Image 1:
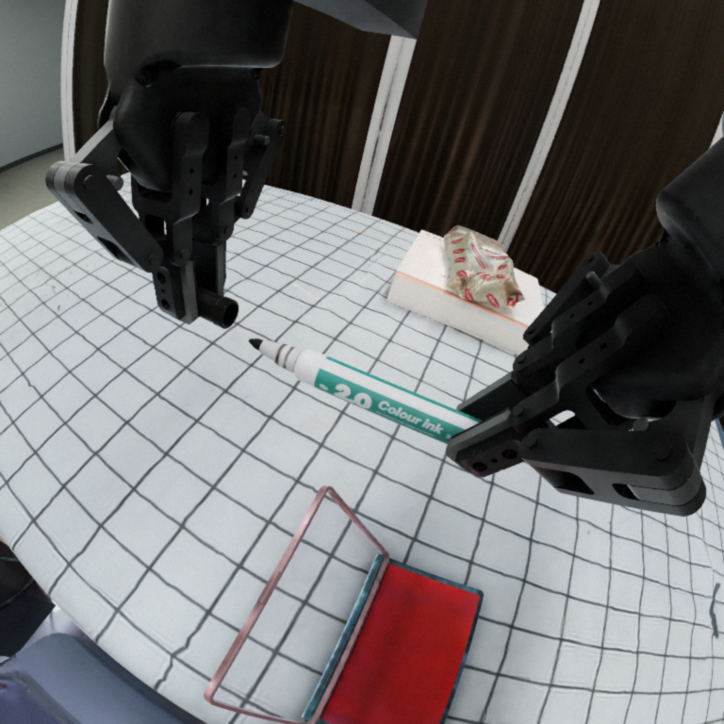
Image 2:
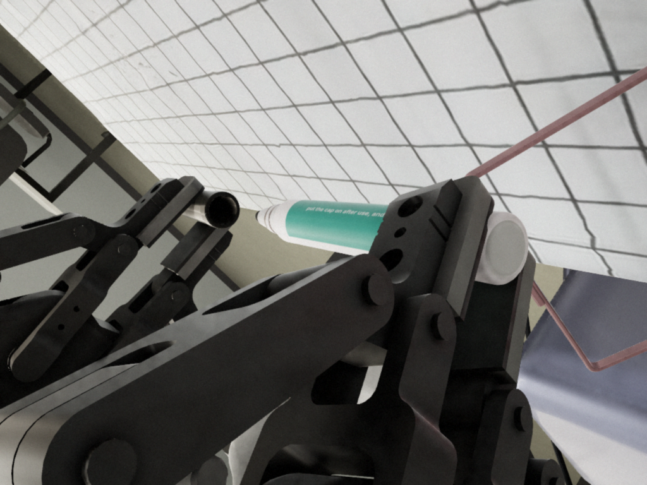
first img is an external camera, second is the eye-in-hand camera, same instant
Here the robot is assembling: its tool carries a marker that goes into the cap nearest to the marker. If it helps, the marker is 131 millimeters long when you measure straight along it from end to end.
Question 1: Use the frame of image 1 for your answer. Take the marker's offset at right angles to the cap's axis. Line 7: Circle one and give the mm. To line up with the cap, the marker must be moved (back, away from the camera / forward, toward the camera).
Back, away from the camera, 1 mm

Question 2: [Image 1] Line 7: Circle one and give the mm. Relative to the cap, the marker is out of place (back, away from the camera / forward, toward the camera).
Forward, toward the camera, 1 mm

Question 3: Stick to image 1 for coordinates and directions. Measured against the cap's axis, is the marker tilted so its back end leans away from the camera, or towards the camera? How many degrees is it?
Away, 1.7°

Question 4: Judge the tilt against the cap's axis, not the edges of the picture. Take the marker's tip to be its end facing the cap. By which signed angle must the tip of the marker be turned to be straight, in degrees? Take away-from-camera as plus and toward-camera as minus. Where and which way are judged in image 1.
+1.7°

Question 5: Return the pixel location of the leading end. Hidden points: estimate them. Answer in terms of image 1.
(249, 340)

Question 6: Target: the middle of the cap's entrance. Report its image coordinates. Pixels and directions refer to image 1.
(230, 315)

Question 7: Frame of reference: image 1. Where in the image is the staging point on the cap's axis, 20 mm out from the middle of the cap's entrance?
(261, 328)

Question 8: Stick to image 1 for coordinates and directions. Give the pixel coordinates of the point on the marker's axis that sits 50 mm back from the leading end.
(339, 379)

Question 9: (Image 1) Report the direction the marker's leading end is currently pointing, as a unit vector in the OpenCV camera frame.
[-0.92, -0.38, 0.12]

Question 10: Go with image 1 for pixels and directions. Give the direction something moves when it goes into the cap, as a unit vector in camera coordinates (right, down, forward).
[-0.91, -0.38, 0.14]

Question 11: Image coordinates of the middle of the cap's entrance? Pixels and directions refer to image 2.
(223, 210)

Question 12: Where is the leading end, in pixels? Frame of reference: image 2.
(256, 215)

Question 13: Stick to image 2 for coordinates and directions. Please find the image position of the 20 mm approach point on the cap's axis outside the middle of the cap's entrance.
(242, 214)

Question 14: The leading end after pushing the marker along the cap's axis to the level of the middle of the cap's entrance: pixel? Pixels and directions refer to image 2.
(239, 212)

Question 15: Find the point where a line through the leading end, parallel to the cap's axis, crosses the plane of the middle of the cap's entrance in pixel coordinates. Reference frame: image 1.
(223, 328)
